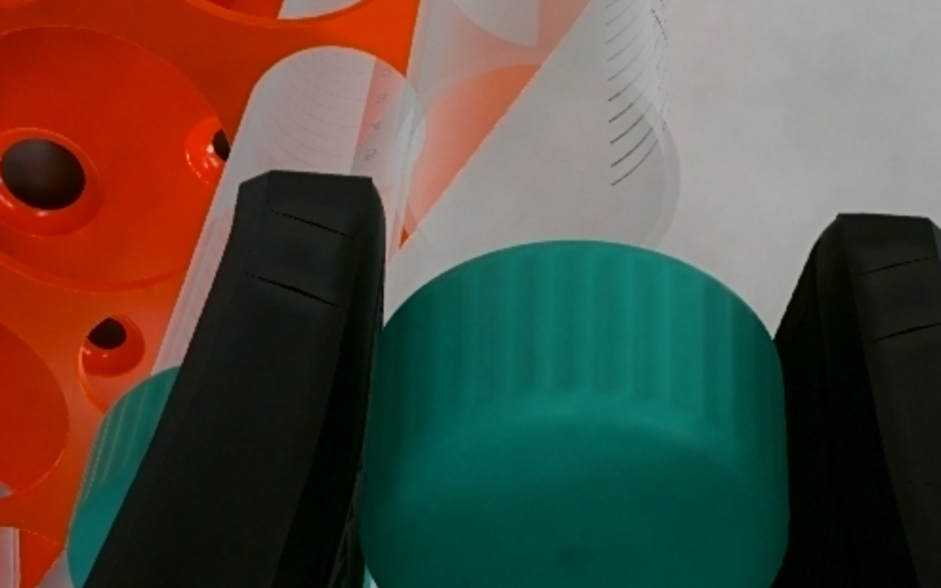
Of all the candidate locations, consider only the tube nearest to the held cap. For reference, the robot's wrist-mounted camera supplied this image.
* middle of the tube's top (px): (536, 182)
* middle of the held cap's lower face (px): (575, 393)
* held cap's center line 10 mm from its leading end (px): (574, 546)
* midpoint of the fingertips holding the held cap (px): (582, 279)
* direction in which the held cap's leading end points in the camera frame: [-0.02, -0.68, 0.73]

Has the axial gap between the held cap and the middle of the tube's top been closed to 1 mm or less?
no
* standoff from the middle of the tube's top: 16.4 mm
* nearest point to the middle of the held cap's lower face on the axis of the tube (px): (531, 347)
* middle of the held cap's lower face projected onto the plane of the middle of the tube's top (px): (574, 225)

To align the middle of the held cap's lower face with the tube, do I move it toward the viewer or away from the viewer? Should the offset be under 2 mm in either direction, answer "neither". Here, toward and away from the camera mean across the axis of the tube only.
toward

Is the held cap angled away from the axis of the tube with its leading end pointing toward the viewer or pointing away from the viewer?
toward

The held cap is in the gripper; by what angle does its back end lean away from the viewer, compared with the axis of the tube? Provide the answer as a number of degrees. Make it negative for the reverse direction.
8.5

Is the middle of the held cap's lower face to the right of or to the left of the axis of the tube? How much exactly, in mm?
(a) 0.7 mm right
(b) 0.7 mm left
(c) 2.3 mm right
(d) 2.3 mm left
c

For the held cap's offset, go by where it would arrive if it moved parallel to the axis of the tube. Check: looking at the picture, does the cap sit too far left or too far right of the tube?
Too far right
